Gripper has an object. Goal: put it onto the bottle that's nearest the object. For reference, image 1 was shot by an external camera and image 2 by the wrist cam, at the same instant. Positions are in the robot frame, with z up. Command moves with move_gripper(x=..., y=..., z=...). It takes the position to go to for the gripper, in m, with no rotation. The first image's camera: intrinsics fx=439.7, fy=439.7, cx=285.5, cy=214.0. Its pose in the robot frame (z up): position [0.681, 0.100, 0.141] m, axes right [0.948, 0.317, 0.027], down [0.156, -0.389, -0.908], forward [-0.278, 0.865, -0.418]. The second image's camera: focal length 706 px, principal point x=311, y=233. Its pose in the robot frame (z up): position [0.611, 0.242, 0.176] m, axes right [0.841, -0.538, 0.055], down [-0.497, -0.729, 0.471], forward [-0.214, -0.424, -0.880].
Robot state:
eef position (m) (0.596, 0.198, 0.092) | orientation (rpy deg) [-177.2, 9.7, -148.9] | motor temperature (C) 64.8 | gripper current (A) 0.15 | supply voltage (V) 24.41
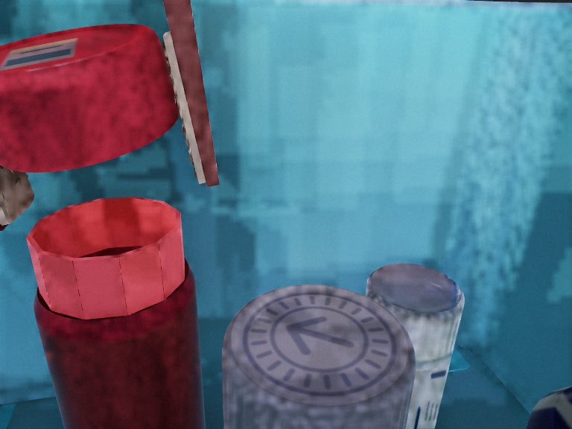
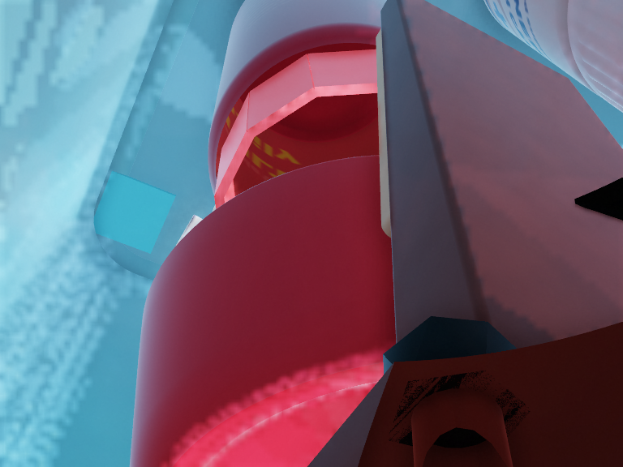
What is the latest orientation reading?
[-177.2, 9.7, -148.9]
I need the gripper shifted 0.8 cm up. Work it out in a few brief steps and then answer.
Now at (0.596, 0.198, 0.092)
Move by (0.000, 0.000, 0.008)
x: 0.596 + 0.000 = 0.596
y: 0.198 + 0.000 = 0.198
z: 0.092 + 0.008 = 0.100
=> move_gripper(x=0.596, y=0.198, z=0.100)
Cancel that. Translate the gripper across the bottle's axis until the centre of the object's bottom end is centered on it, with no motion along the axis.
move_gripper(x=0.598, y=0.196, z=0.092)
